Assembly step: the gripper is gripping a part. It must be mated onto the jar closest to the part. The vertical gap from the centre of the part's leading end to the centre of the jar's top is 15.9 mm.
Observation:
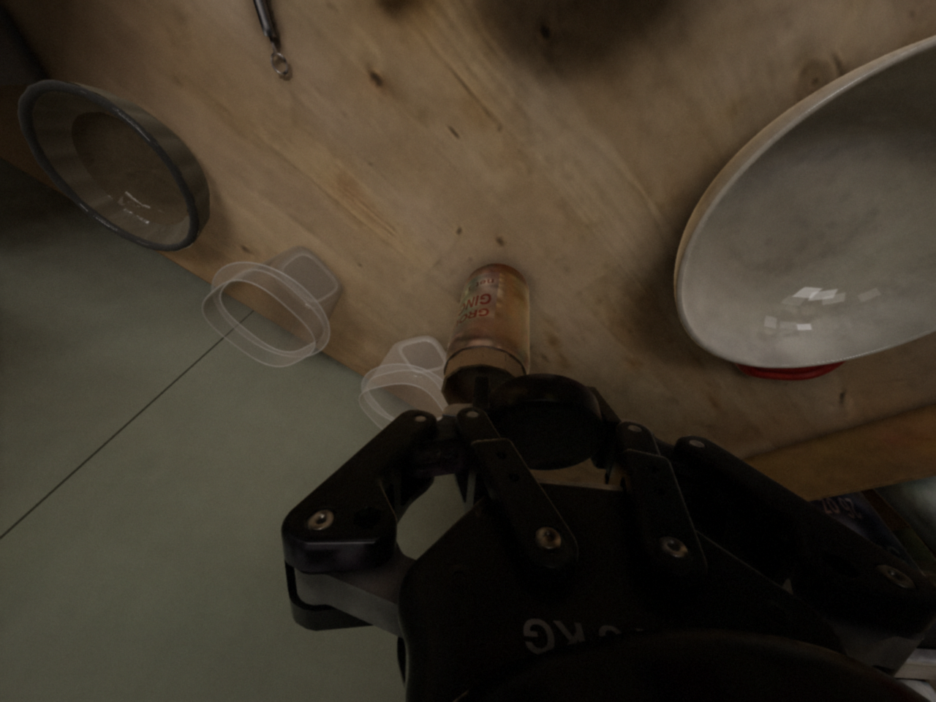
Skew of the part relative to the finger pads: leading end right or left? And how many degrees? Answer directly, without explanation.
2° right
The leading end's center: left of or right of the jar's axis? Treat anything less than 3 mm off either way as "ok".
Right
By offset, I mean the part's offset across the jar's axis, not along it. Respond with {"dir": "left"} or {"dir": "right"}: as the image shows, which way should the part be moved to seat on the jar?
{"dir": "left"}
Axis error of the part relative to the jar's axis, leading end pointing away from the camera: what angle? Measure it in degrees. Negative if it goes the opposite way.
1
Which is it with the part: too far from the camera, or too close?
Too close to the camera, 8.7 mm.
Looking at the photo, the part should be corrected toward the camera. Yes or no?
No
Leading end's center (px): (540, 411)
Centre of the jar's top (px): (483, 393)
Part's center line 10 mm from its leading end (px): (542, 430)
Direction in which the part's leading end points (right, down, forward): [0.11, -0.66, 0.75]
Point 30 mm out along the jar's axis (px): (477, 446)
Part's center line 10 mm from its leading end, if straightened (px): (541, 430)
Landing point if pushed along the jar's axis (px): (539, 384)
